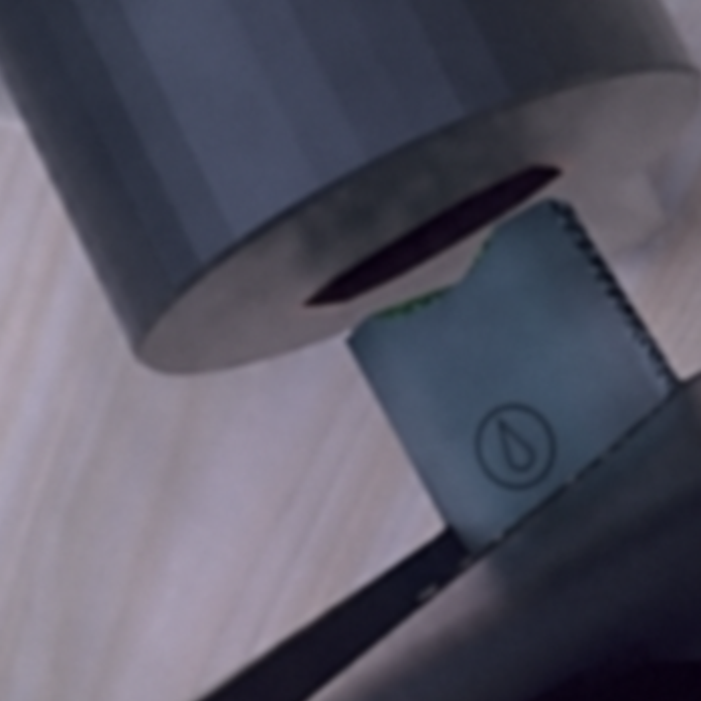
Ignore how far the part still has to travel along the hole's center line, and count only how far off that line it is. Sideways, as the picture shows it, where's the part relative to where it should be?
Too far right
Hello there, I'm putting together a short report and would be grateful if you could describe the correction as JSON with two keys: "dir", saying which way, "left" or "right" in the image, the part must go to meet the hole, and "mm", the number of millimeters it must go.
{"dir": "left", "mm": 0.7}
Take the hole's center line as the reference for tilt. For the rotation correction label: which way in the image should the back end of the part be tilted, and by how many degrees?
Left, 3.3°
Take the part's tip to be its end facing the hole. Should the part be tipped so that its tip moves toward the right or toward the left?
Its tip should move toward the right.
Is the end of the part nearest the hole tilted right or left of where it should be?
left
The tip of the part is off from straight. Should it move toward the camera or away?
toward
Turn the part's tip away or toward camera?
toward
